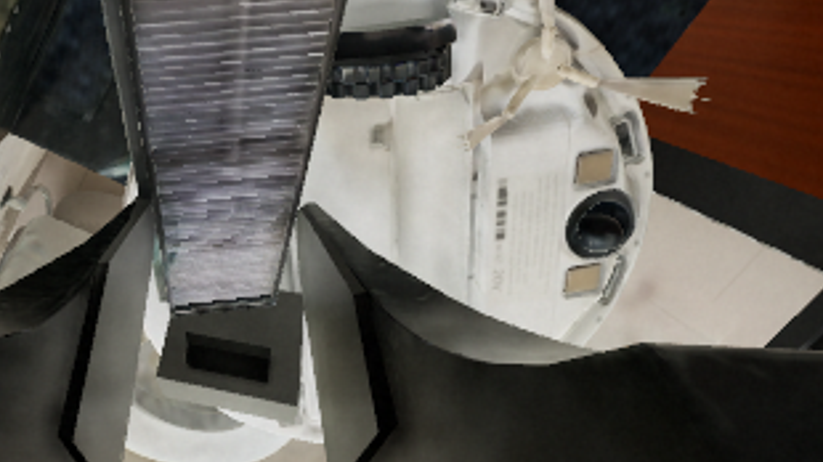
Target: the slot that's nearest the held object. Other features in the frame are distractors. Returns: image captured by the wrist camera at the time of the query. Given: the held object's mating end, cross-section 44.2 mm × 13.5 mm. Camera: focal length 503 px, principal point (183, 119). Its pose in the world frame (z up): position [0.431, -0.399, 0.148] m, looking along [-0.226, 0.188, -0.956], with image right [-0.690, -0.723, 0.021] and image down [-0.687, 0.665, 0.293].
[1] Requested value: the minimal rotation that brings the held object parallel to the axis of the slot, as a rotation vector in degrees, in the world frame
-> [-1, 1, 3]
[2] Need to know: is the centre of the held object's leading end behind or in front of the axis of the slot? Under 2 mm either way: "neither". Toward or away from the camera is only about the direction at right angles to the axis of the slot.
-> In front
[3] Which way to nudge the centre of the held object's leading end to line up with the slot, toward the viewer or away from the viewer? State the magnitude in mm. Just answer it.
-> 10.0 mm away
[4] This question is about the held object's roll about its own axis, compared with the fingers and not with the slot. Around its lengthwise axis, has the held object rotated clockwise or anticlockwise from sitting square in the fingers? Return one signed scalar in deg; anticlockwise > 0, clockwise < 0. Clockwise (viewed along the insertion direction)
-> 8.7
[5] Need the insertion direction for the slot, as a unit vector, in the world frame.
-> [-0.70, 0.51, -0.50]
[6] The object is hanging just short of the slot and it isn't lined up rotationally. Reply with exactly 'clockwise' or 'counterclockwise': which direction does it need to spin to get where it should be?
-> clockwise
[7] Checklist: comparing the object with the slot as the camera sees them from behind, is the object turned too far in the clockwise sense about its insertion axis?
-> No
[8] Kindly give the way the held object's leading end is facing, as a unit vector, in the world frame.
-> [-0.66, 0.56, -0.51]
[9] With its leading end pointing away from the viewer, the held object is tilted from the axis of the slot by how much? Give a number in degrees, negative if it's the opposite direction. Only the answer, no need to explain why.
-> 0.4
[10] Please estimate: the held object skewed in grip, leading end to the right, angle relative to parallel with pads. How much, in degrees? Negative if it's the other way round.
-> -0.2
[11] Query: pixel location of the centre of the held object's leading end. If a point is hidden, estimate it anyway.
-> (215, 296)
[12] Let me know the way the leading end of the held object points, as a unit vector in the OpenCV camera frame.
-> [0.04, 0.67, 0.74]
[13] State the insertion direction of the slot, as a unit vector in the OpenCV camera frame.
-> [0.10, 0.67, 0.73]
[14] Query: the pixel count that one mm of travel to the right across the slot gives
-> 1.8
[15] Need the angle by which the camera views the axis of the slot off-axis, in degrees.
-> 17.4
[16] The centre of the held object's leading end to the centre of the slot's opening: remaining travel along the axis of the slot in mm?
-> Hard to tell at this size: about 92 to 124 mm. A closer look would settle it.
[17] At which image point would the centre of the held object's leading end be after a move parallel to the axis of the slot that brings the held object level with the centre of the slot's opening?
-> (225, 376)
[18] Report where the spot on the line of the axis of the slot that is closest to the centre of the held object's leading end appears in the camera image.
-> (214, 272)
